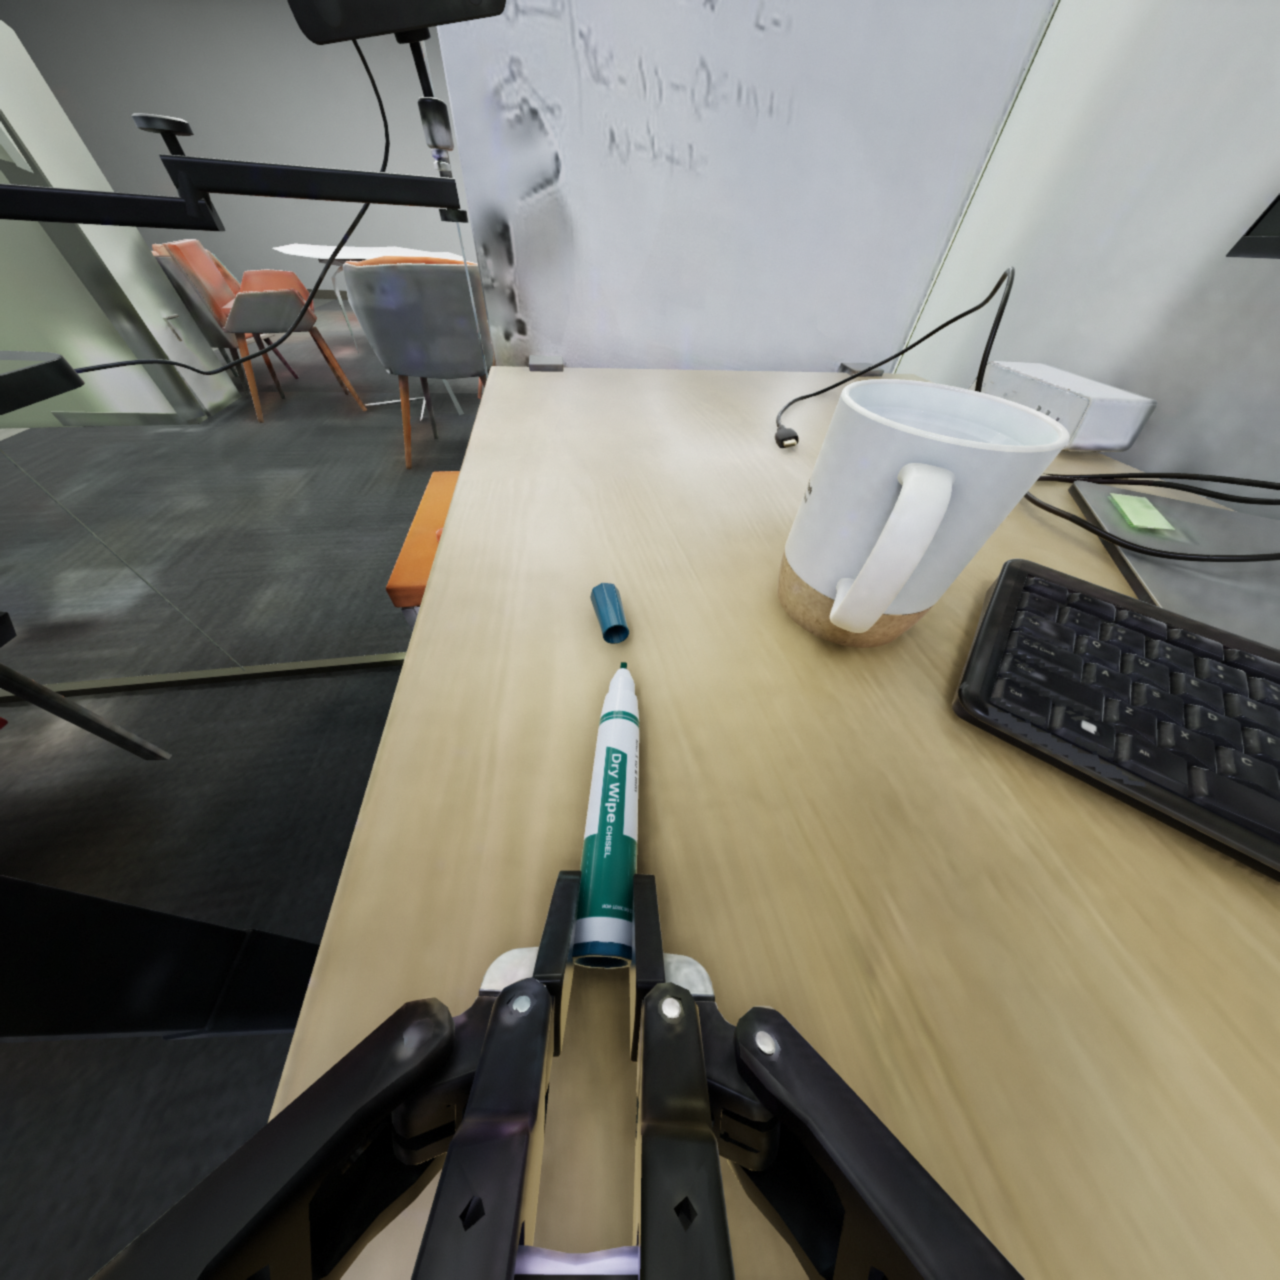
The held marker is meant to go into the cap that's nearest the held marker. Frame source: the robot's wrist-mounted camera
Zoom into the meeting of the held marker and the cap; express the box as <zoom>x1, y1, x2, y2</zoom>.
<zoom>550, 610, 680, 740</zoom>
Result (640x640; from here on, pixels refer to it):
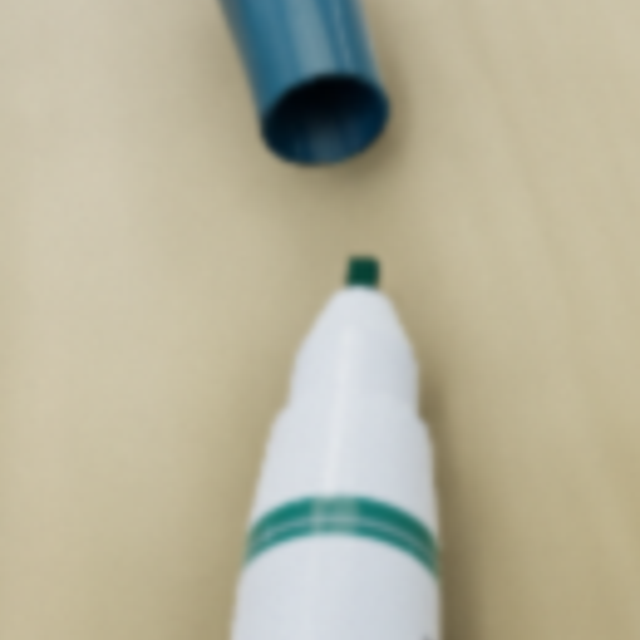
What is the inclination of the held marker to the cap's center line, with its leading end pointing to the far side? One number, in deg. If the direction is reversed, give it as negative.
7.1
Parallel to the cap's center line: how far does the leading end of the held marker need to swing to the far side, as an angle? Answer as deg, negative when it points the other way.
-7.1
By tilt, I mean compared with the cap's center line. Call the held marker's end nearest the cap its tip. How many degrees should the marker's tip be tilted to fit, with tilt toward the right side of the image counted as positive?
-14.2°
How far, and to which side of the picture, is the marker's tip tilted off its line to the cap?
14.2° to the right
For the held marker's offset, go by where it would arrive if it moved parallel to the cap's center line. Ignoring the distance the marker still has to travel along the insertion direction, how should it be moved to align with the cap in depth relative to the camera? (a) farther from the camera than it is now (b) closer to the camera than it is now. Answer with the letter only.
b
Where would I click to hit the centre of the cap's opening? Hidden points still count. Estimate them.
(325, 120)
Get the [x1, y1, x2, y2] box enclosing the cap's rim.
[266, 76, 383, 161]
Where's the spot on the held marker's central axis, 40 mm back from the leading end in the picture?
(340, 582)
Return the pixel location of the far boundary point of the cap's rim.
(336, 159)
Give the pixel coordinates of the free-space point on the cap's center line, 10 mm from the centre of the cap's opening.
(344, 186)
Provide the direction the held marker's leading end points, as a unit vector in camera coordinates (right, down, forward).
[0.02, -0.67, 0.74]
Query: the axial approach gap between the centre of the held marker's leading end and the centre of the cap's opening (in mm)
17.7 mm
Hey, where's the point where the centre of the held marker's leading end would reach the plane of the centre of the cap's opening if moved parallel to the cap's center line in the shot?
(330, 142)
